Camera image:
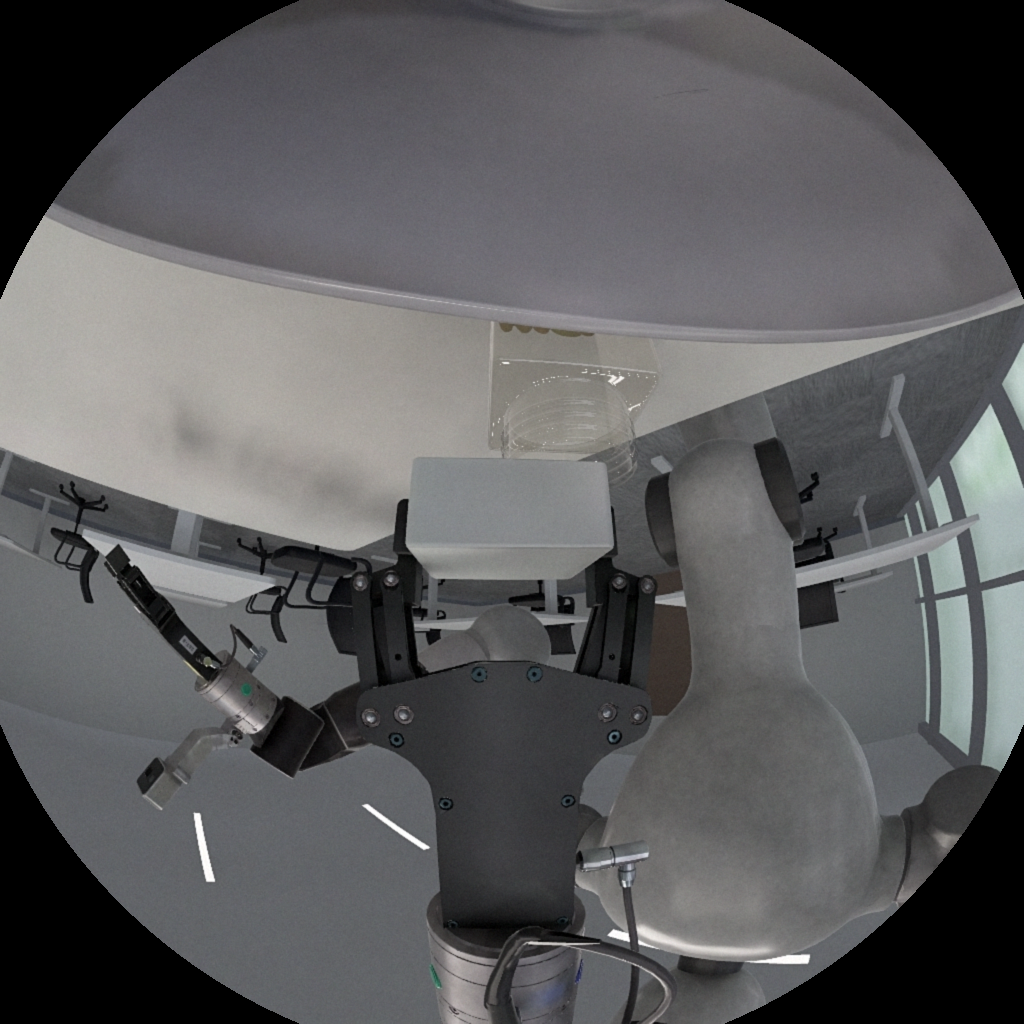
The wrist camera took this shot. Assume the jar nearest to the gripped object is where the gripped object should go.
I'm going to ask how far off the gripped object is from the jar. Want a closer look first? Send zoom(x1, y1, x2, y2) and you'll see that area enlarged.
zoom(380, 340, 780, 740)
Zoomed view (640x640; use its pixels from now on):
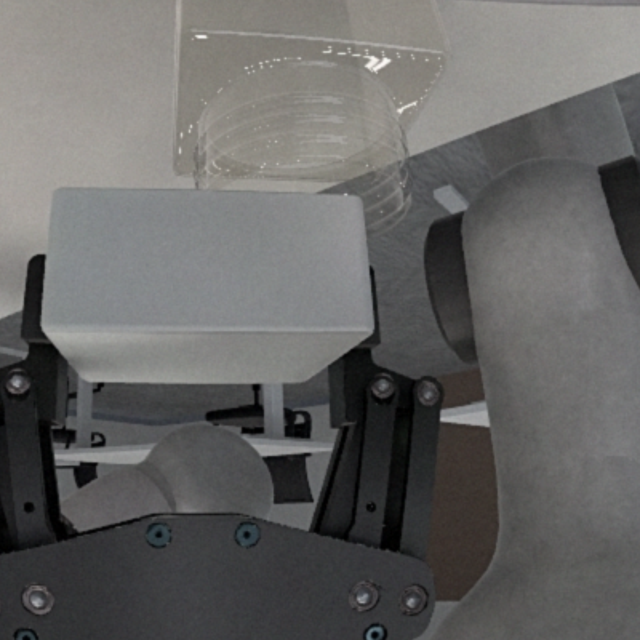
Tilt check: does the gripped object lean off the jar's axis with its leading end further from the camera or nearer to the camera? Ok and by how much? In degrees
2° nearer
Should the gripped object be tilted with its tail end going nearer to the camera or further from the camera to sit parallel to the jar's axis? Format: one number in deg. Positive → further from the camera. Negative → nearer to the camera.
-2
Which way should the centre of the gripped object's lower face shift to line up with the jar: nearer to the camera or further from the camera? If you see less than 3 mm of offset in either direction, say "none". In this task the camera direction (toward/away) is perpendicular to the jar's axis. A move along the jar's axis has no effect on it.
nearer
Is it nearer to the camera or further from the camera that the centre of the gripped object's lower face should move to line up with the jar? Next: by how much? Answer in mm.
6.6 mm nearer
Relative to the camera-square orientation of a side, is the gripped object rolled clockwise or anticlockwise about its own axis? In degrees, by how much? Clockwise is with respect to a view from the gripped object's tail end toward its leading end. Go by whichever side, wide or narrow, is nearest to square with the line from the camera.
3° clockwise
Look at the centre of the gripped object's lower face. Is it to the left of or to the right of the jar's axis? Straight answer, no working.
left
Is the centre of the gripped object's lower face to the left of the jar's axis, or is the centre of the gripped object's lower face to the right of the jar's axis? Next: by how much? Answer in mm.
23.0 mm left
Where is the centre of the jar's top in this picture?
(306, 213)
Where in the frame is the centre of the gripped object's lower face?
(201, 247)
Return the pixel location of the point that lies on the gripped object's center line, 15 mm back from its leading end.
(201, 313)
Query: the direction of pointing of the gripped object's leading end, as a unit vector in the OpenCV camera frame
[-0.01, -0.95, 0.32]
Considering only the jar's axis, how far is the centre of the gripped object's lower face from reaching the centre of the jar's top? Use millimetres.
4.0 mm
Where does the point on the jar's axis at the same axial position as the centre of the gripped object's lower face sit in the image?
(307, 230)
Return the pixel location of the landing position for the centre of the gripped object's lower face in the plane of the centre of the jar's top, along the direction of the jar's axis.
(200, 230)
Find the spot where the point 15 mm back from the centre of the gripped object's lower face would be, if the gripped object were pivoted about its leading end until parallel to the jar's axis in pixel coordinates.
(201, 312)
